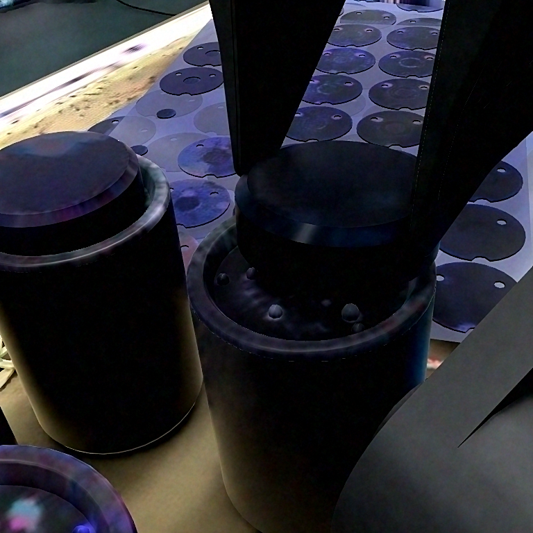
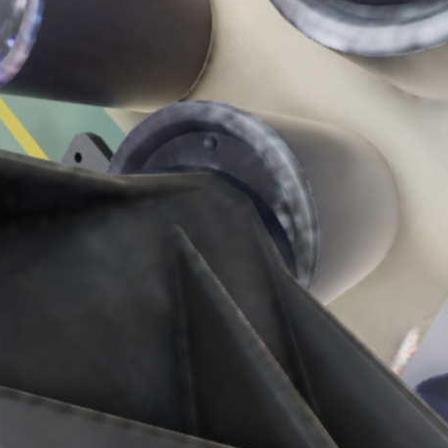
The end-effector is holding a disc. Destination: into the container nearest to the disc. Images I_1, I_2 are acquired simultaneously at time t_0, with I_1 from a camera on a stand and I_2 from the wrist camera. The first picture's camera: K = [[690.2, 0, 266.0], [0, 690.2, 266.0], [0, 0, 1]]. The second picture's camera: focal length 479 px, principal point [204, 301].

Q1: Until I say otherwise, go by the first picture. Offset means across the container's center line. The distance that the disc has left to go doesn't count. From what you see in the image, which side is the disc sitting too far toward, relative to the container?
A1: The right
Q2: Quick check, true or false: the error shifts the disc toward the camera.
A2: False
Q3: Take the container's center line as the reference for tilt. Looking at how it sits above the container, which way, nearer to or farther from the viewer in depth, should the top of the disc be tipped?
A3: Toward the viewer
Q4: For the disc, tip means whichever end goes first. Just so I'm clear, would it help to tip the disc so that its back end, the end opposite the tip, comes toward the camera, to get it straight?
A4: Yes
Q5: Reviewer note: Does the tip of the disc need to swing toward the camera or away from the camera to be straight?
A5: The tip needs to swing 5° away from the camera.
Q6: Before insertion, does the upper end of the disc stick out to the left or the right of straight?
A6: right
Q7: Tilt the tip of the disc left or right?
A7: Right
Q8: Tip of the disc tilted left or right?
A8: Left
